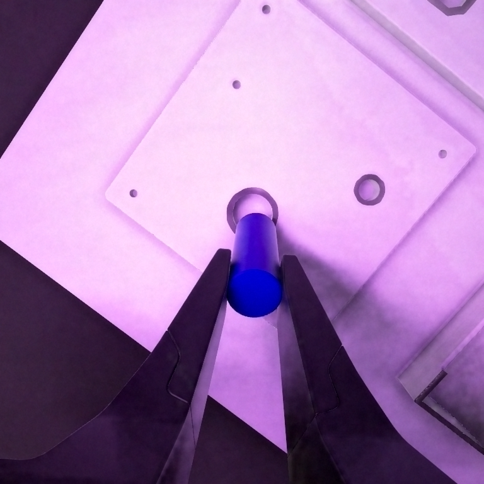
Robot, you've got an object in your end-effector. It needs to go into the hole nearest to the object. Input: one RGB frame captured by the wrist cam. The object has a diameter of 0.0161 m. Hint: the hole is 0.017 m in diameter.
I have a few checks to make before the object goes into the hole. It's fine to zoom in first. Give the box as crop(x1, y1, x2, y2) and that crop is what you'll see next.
crop(170, 170, 340, 340)
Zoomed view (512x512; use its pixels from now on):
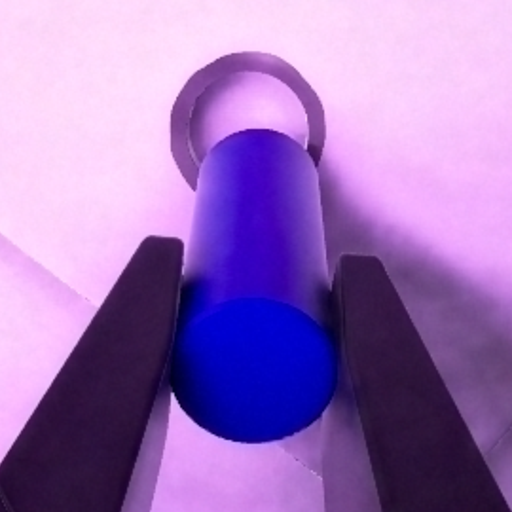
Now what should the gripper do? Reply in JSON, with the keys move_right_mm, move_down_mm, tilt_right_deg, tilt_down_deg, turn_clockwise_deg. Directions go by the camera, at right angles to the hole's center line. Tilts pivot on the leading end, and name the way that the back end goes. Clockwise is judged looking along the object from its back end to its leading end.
{"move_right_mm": -1.6, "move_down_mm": -6.3, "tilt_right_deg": 0, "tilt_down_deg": -15, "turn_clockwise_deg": 0}
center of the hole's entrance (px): (247, 133)
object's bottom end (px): (258, 184)
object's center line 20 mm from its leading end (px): (256, 246)
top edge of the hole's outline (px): (247, 70)
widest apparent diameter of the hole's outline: 123 px
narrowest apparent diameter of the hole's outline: 120 px
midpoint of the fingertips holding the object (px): (246, 273)
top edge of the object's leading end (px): (258, 126)
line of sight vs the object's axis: 22°
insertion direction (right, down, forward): [0.04, -0.14, 0.99]
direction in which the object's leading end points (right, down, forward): [0.04, -0.39, 0.92]
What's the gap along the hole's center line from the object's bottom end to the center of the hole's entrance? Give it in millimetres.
Hard to tell when looking along the axis: roughly 0 to 10 mm. A look from the side would settle it.
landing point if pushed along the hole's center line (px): (258, 178)
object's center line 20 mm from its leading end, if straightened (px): (257, 203)
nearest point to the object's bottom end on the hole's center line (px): (246, 137)
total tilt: 15°
